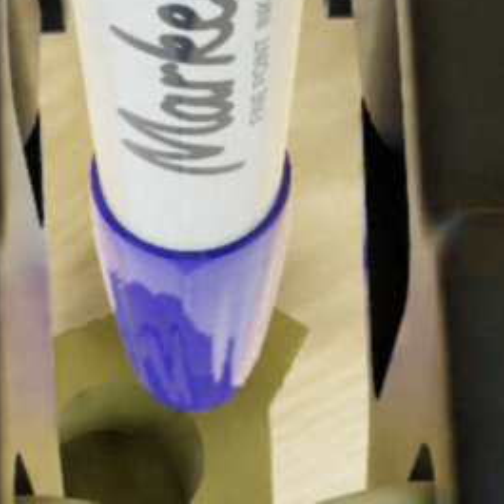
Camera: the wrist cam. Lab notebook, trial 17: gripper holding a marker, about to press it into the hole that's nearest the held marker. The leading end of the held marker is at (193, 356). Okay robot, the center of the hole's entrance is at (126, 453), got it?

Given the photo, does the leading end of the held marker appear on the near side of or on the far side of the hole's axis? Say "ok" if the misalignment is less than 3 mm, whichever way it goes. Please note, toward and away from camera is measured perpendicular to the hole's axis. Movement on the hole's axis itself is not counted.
Far side
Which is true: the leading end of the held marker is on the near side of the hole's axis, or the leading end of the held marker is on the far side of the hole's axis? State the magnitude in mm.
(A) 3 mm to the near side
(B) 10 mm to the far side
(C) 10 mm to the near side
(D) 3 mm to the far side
B
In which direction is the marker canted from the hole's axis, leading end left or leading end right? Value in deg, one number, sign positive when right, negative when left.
9
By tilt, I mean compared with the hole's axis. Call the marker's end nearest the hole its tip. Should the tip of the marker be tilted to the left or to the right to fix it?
The tip should be tilted to the left.
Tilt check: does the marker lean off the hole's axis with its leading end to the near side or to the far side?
Far side
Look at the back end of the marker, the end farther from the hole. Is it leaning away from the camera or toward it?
Toward it
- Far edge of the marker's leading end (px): (209, 303)
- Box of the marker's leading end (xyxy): [133, 301, 253, 414]
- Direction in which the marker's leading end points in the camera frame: [0.01, 0.60, 0.80]
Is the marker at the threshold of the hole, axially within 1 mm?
No
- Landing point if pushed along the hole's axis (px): (178, 399)
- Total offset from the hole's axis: 11 mm
